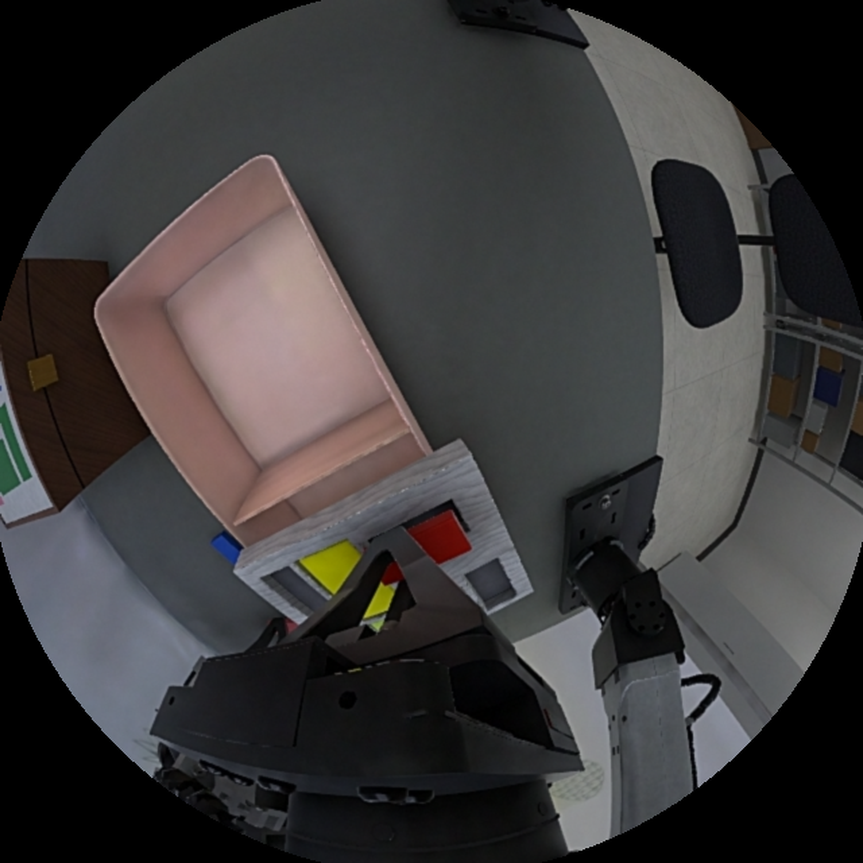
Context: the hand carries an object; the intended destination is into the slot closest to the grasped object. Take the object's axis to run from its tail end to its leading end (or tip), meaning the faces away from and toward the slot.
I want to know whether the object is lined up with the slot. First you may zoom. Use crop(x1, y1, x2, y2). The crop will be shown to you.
crop(330, 470, 560, 700)
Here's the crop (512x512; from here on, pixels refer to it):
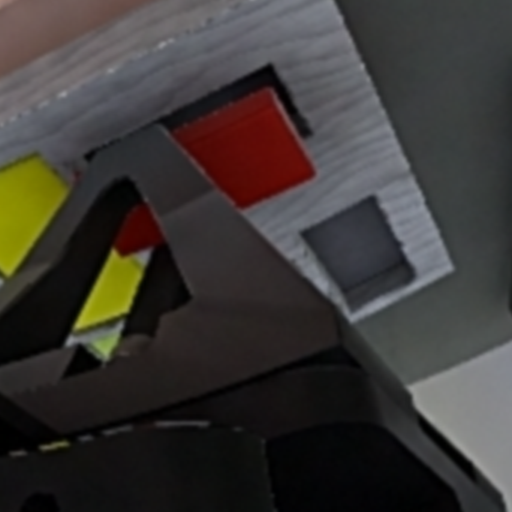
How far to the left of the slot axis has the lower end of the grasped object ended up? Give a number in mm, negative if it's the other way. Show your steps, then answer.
Leading end at [191, 166], slot at [191, 150]
Gap along the axis ≈ 5.2 mm
Pushed straight in, it lands at [187, 149]
Its miss has a component of 3.9 px to the left
Scale that way ≈ 4.96 px/mm
Offset = 3.9 / 4.96 = 0.8 mm
Final answer: +0.8
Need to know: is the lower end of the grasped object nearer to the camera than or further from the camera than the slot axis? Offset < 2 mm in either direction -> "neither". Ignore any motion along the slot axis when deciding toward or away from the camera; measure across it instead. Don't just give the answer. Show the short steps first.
Leading end at [191, 166], slot at [191, 150]
Gap along the axis ≈ 5.2 mm
Pushed straight in, it lands at [187, 149]
Its miss has a component of 2.1 px nearer to the camera
Scale that way ≈ 3.6 px/mm
Offset = 2.1 / 3.6 = 0.6 mm
Final answer: neither
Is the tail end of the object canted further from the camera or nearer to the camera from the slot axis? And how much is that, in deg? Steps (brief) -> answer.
If it were straight, the object would be seen about 44° from end-on
It's seen about 36° from end-on
Its tail end leans 44 - 36 = 8° nearer to the camera, so its leading end points further from the camera
Final answer: 8° nearer
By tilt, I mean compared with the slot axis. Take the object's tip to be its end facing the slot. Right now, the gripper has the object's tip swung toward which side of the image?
Right
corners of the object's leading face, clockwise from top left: [72, 173], [270, 83], [311, 155], [123, 236]
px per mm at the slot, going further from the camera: 3.6
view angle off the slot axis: 43°
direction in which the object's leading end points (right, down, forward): [-0.07, -0.26, 0.96]
